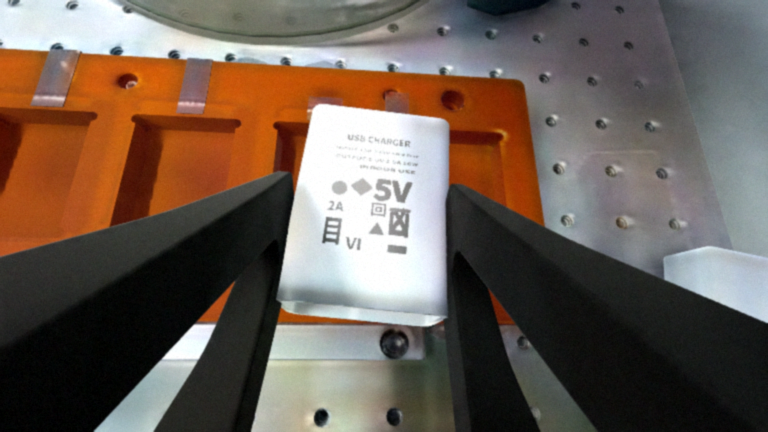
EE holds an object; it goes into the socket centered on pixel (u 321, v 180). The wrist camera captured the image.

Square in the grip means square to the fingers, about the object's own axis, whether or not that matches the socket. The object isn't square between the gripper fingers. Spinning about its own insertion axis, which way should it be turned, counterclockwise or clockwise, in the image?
counterclockwise

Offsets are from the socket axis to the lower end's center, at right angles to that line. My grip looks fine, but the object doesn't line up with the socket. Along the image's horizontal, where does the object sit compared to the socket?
To the right of it.

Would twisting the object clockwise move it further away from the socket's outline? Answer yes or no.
Yes

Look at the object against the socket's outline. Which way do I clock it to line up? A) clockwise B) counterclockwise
B

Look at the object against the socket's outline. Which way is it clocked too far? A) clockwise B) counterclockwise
A

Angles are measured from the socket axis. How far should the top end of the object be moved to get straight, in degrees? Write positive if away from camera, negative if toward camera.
-3°

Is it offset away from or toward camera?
Toward

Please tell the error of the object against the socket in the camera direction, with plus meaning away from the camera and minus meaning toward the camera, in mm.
-28 mm
